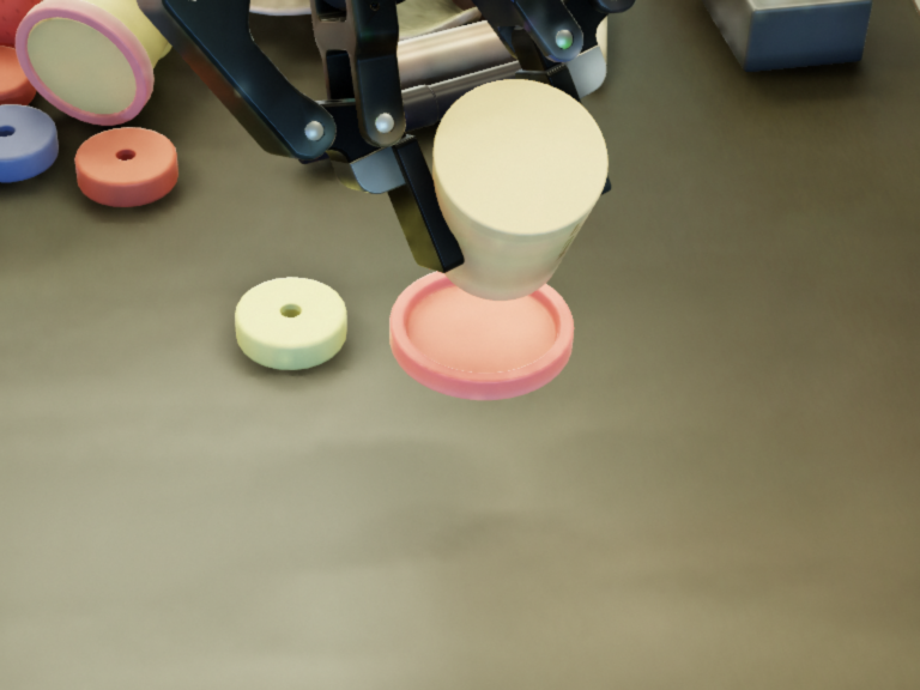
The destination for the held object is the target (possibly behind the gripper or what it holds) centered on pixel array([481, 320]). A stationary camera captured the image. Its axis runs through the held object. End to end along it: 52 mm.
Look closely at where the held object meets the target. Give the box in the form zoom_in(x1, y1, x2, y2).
zoom_in(260, 50, 730, 520)
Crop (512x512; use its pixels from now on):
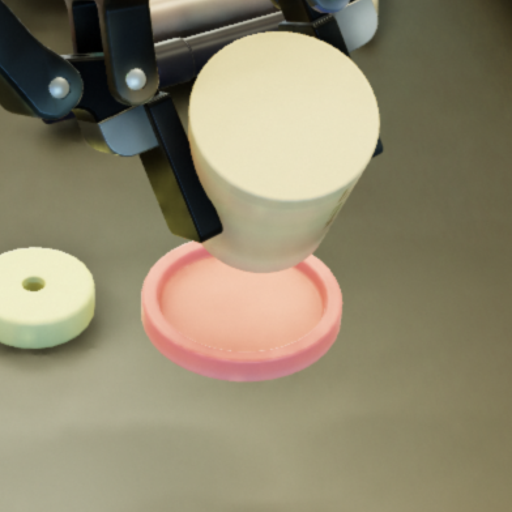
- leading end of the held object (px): x=258, y=208
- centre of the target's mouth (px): x=241, y=294
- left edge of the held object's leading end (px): x=186, y=202
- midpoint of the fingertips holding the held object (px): x=280, y=199
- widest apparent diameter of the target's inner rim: 169 px
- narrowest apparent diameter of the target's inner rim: 108 px
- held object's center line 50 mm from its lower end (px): x=283, y=119
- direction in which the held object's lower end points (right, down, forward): [-0.11, 0.38, 0.92]
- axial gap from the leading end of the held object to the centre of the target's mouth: 28 mm
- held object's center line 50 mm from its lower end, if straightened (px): x=266, y=47

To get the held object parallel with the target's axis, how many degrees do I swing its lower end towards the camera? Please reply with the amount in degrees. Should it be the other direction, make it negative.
27

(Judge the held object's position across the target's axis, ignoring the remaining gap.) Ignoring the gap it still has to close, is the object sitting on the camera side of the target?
No

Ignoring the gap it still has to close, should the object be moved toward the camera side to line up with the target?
Yes

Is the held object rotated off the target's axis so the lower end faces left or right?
left
